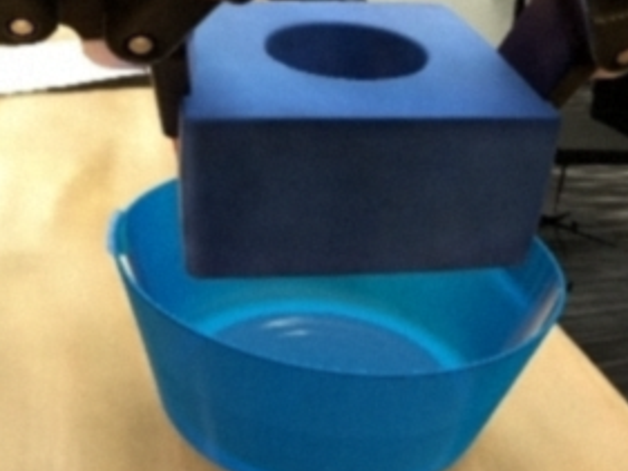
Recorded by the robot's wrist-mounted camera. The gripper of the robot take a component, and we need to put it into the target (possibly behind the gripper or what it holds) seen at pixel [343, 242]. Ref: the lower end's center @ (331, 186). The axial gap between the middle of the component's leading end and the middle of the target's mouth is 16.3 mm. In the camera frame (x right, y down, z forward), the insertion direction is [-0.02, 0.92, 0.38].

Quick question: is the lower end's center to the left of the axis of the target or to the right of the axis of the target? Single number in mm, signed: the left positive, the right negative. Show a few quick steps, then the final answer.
Lower end at (331, 186), target at (343, 242)
Gap along the axis ≈ 16.3 mm
Pushed straight in, it lands at (325, 244)
Its miss has a component of 17.7 px to the left
Scale that way ≈ 3.81 px/mm
Offset = 17.7 / 3.81 = 4.6 mm
Answer: 4.6
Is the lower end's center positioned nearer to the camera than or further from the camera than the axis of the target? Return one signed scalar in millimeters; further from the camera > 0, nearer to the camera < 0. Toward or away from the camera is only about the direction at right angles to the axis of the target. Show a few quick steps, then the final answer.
Lower end at (331, 186), target at (343, 242)
Gap along the axis ≈ 16.3 mm
Pushed straight in, it lands at (325, 244)
Its miss has a component of 4.9 px nearer to the camera
Scale that way ≈ 1.66 px/mm
Offset = 4.9 / 1.66 = 3.0 mm
Answer: -3.0
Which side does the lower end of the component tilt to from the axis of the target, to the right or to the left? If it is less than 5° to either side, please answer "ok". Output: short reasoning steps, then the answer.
Lower end at (331, 186)
30 mm back along its center line: (341, 74)
If it were straight, that would be at (343, 69)
The difference has a component of 0.7 px to the left
At about 4.24 px/mm, that's 0.7 / 4.24 = 0.2 mm
Its rear end leans asin(0.2 / 30) = 0° that way
Answer: ok
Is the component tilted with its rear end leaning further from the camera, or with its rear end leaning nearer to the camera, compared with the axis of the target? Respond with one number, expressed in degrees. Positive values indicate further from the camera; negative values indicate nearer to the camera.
-9
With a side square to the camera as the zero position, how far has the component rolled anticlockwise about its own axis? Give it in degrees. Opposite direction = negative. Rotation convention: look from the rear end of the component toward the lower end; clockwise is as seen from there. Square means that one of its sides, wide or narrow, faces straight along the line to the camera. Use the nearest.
13
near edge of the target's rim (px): (329, 371)
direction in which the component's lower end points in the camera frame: [0.02, 0.86, 0.51]
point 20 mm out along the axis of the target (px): (352, 170)
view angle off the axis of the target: 65°
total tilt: 9°
